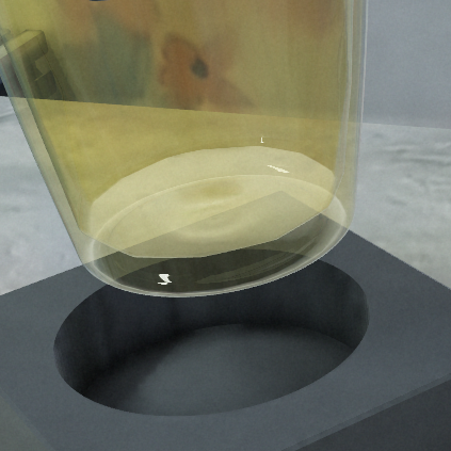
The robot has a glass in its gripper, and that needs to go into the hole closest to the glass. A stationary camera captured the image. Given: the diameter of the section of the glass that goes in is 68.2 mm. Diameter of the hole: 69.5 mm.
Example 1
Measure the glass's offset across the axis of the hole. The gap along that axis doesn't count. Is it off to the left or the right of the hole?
right
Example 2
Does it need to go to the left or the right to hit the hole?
left
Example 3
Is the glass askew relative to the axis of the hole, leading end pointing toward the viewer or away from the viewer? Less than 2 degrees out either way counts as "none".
none
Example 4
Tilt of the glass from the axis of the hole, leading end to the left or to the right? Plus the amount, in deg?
right, 1 degree
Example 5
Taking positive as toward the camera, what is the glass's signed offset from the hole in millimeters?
-12.4 mm
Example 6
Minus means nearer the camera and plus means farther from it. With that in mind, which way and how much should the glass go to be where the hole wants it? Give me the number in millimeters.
-12.4 mm
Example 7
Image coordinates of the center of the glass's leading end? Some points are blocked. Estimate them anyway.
(216, 230)
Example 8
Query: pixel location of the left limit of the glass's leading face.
(79, 254)
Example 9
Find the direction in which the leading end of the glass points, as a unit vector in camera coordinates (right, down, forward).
[0.15, 0.84, 0.51]
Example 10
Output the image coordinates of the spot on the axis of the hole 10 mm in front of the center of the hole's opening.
(203, 284)
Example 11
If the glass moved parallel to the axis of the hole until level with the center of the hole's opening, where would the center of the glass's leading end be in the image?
(226, 294)
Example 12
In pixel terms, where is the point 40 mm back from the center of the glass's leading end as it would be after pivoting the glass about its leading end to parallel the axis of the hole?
(189, 56)
